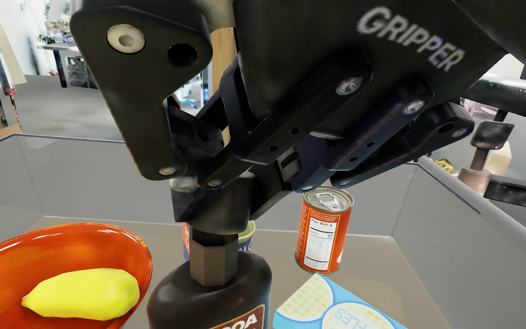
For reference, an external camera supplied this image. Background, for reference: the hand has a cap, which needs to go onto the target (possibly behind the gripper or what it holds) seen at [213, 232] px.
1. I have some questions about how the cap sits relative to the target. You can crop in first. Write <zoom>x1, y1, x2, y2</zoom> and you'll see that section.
<zoom>170, 180, 280, 290</zoom>
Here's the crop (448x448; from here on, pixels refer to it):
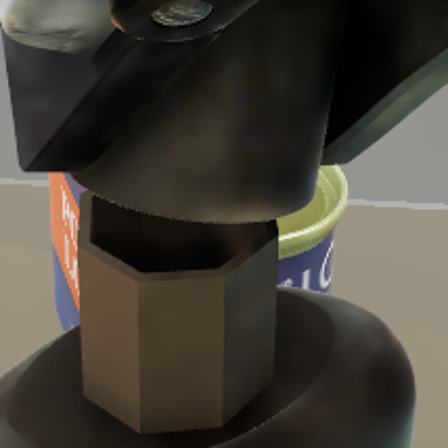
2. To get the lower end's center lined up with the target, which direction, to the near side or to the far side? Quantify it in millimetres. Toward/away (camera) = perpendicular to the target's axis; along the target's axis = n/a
Near side, 0.7 mm
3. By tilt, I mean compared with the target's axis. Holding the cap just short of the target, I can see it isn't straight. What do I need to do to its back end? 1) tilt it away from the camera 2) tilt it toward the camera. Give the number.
2
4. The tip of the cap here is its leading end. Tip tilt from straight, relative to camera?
17° toward the camera.
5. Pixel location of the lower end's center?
x=191, y=175
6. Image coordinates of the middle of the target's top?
x=177, y=213
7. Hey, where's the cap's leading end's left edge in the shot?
x=61, y=160
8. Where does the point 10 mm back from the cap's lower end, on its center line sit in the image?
x=204, y=95
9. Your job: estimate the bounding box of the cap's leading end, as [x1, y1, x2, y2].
[63, 134, 314, 224]
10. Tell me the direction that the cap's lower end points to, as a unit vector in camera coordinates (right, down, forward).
[-0.18, 0.98, 0.12]
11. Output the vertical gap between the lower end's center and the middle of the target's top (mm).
4.9 mm
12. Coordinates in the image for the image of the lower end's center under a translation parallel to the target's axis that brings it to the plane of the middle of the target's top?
x=191, y=209
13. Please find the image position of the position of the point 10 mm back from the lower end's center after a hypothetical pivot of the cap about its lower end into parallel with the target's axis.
x=191, y=105
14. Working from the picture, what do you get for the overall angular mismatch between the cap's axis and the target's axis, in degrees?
19°
